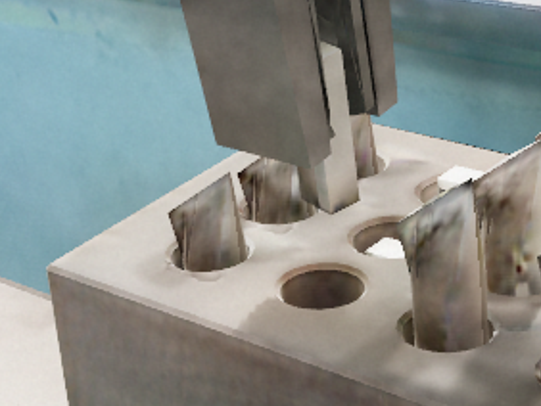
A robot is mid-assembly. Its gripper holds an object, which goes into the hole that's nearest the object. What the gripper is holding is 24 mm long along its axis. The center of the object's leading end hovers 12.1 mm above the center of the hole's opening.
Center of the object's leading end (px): [328, 201]
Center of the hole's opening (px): [321, 285]
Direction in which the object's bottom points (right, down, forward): [0.21, 0.86, 0.46]
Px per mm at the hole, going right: 7.3
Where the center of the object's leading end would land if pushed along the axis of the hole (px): [335, 278]
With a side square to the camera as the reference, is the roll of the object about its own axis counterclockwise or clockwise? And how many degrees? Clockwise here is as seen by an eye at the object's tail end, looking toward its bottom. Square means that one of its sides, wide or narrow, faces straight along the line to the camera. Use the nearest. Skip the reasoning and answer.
Counterclockwise, 35°
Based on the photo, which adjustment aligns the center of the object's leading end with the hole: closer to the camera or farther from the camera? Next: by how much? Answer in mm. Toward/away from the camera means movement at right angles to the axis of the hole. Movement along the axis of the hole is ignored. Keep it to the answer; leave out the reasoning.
Closer, 2.0 mm
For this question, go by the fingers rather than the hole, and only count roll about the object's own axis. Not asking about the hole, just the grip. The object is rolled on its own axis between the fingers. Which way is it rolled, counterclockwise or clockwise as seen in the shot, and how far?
Clockwise, 15°
